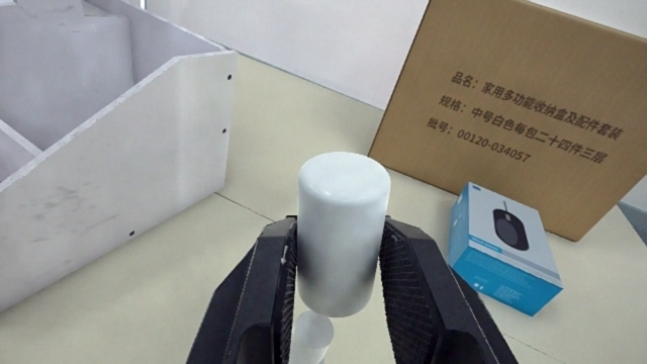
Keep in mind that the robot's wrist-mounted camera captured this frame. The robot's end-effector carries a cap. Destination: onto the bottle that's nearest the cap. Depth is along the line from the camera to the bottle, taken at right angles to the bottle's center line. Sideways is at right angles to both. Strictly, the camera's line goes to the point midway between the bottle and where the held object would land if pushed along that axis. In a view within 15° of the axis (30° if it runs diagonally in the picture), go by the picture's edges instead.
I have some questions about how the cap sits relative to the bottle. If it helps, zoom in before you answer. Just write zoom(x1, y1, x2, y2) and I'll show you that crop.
zoom(200, 74, 490, 364)
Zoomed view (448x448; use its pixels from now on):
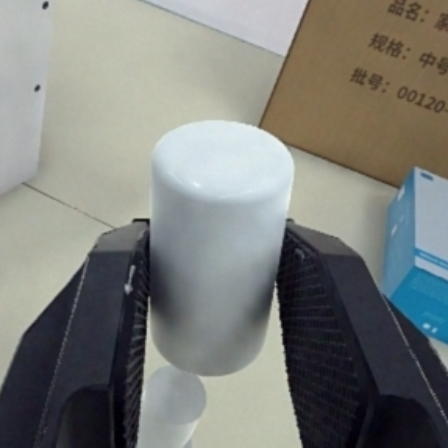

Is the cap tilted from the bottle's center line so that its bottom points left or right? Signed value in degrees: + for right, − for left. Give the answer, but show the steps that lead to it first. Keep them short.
Bottom at x=207, y=325
30 mm back along its center line: x=217, y=211
If it were straight, that would be at x=255, y=219
The difference has a component of 37.5 px left
At about 5.82 px/mm, that's 37.5 / 5.82 = 6.4 mm
Its top leans asin(6.4 / 30) = 12° that way, so its bottom points right
Final answer: 12

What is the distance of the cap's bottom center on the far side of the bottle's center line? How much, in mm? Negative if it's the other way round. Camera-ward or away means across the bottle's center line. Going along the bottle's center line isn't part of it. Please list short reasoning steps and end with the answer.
Bottom at x=207, y=325, bottle at x=177, y=391
Gap along the axis ≈ 22.8 mm
Pushed straight on, it lands at x=180, y=385
Its miss has a component of 6.6 px away from the camera
Scale that way ≈ 3.92 px/mm
Offset = 6.6 / 3.92 = 1.7 mm
Final answer: 1.7

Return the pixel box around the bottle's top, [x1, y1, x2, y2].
[146, 363, 207, 422]

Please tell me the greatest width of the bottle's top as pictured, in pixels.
64 px

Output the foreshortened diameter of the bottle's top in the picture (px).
56 px

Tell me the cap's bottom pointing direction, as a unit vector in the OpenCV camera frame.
[-0.04, 0.83, 0.55]

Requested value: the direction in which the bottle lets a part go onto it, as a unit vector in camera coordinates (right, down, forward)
[-0.26, 0.79, 0.56]

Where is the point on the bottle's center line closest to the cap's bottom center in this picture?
x=204, y=331
